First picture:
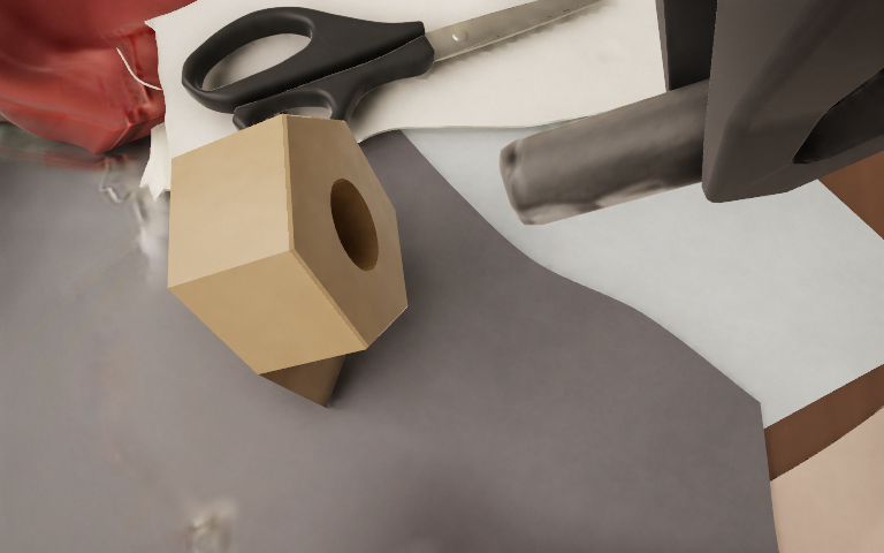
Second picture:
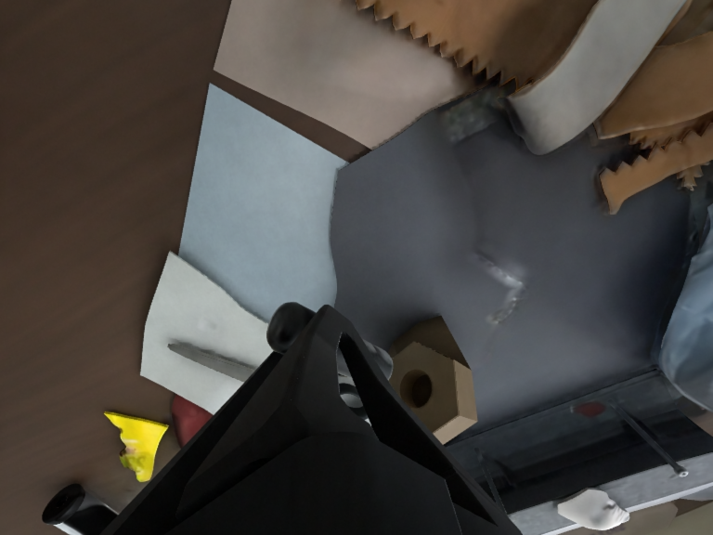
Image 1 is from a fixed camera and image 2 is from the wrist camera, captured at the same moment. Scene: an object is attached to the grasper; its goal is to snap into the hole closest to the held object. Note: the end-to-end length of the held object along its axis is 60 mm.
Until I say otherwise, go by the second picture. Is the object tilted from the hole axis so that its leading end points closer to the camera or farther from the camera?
closer
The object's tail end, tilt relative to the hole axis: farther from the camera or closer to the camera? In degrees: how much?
farther, 3°
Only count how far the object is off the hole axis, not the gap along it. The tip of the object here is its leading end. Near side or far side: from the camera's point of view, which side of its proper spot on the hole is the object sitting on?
Far side
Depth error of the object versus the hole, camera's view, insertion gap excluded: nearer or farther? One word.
farther
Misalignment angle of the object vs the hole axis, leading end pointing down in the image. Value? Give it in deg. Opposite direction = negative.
1
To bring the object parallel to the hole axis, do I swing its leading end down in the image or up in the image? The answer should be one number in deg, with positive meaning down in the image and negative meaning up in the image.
-1
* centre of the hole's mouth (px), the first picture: [356, 224]
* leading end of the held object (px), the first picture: [505, 188]
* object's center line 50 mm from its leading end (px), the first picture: [798, 101]
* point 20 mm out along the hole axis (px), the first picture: [448, 195]
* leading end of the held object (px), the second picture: [381, 370]
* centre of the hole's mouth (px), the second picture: [415, 388]
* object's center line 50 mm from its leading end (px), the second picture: [299, 333]
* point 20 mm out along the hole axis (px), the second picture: [395, 380]
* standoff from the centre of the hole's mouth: 30 mm
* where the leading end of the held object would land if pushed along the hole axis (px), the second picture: [413, 382]
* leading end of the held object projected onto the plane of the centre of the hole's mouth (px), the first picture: [363, 232]
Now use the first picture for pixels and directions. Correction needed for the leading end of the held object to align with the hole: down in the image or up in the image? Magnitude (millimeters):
up, 2 mm
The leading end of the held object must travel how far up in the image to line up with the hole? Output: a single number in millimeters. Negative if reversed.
2
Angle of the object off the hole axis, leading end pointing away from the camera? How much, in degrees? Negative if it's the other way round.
-3
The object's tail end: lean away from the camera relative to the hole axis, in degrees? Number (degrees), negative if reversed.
3
